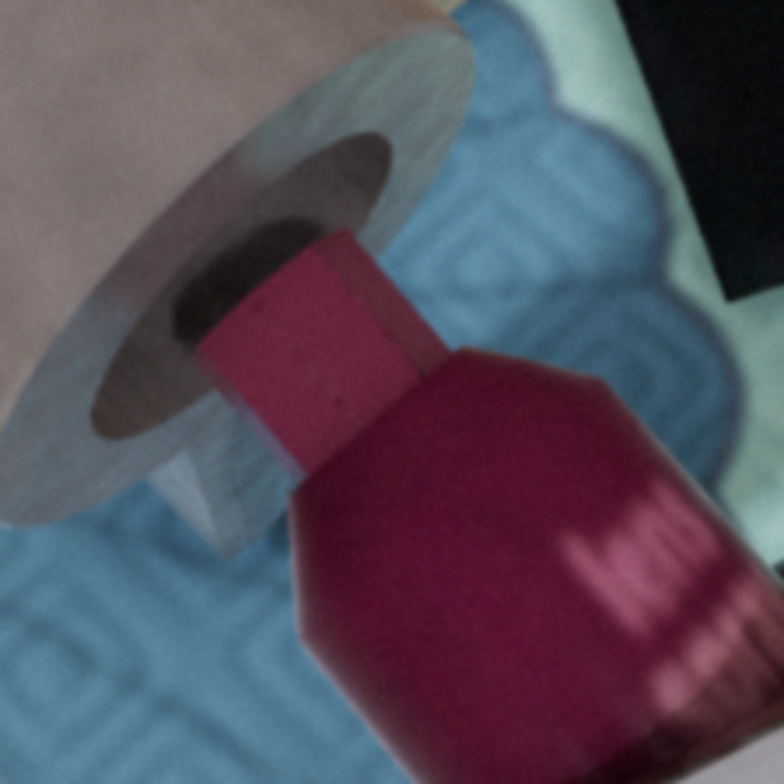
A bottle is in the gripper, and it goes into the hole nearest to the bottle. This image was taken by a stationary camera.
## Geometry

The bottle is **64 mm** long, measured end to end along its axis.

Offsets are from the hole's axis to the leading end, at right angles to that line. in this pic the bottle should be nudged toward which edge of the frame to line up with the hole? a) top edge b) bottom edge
b

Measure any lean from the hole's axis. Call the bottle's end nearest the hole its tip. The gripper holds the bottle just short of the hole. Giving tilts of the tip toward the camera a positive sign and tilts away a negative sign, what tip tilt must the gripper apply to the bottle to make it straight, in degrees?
-9°

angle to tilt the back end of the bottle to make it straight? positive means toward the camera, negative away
+9°

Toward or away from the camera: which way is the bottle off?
Toward the camera

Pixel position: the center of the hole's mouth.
[248, 289]

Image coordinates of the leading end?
[268, 294]

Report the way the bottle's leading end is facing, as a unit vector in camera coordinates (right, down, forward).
[-0.65, -0.76, 0.07]

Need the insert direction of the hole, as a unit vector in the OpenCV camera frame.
[-0.71, -0.67, 0.21]

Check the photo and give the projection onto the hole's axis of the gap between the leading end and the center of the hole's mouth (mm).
2.4

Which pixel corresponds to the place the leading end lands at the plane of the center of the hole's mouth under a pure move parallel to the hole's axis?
[247, 273]
